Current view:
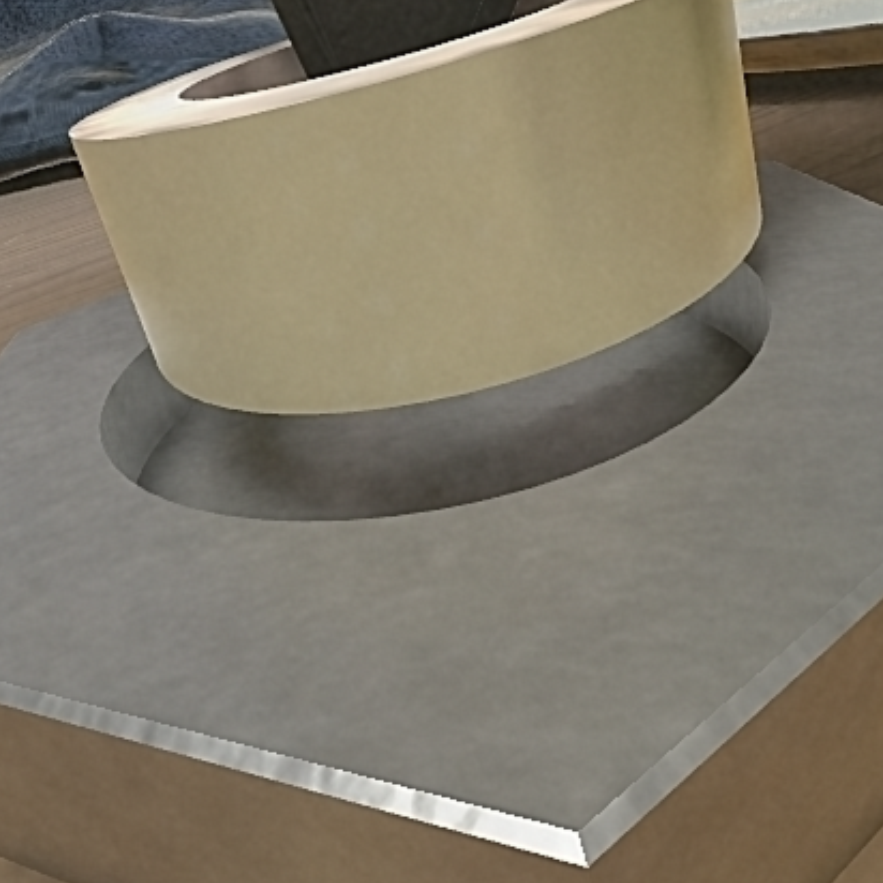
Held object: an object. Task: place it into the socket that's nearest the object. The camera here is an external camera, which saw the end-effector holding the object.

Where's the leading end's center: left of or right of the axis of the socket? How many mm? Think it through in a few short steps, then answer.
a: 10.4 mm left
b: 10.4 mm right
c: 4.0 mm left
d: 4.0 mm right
Leading end at (442, 256), socket at (420, 326)
Gap along the axis ≈ 4.1 mm
Pushed straight in, it lands at (449, 288)
Its miss has a component of 35.4 px right
Scale that way ≈ 8.78 px/mm
Offset = 35.4 / 8.78 = 4.0 mm
Final answer: d
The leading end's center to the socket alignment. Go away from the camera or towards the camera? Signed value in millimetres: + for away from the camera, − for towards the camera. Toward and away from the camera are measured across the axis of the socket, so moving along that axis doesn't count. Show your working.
Leading end at (442, 256), socket at (420, 326)
Gap along the axis ≈ 4.1 mm
Pushed straight in, it lands at (449, 288)
Its miss has a component of 31.3 px away from the camera
Scale that way ≈ 3.2 px/mm
Offset = 31.3 / 3.2 = 9.8 mm
Final answer: -9.8
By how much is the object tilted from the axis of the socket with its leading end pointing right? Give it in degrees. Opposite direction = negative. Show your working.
Leading end at (442, 256)
20 mm back along its center line: (399, 91)
If it were straight, that would be at (409, 88)
The difference has a component of 10.0 px left
At about 9.07 px/mm, that's 10.0 / 9.07 = 1.1 mm
Its back end leans asin(1.1 / 20) = 3° that way, so its leading end points right
Final answer: +3
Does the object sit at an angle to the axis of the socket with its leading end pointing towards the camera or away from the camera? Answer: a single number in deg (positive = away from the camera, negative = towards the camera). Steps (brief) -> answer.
If it were straight, the object would be seen about 72° from end-on
It's seen about 71° from end-on
Its back end leans 72 - 71 = 1° towards the camera, so its leading end points away from the camera
Final answer: +1
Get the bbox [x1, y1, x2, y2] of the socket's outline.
[100, 218, 771, 520]
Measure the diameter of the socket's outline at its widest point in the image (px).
682 px
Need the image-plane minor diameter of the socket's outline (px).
274 px
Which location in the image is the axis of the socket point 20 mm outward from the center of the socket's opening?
(383, 149)
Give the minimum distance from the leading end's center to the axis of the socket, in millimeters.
10.6 mm
